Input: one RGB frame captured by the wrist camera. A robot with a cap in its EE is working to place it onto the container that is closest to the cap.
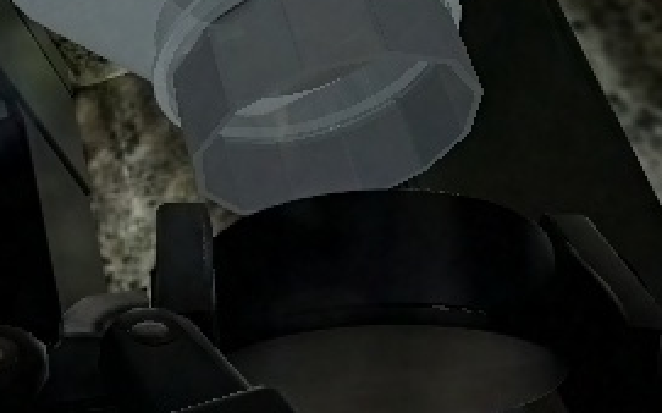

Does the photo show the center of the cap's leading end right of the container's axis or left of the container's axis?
left
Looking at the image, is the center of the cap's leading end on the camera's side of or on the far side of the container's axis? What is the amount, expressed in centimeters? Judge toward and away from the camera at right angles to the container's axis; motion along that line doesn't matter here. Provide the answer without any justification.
0.30 cm to the far side
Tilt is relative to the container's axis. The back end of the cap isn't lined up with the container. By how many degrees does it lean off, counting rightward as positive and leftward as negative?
-14°
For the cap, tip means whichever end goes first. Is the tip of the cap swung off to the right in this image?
Yes.
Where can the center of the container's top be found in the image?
x=337, y=144
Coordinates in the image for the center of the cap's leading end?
x=373, y=265
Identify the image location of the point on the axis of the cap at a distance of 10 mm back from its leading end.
x=376, y=325
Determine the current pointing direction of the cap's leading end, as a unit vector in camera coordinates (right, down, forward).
[0.02, -0.89, 0.46]
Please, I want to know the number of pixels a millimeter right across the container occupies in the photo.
6.1
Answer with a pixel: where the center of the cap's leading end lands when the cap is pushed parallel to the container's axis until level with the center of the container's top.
x=335, y=153
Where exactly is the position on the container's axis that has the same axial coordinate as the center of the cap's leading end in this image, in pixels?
x=375, y=257
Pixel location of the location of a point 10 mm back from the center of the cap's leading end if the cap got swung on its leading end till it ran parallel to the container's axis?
x=392, y=323
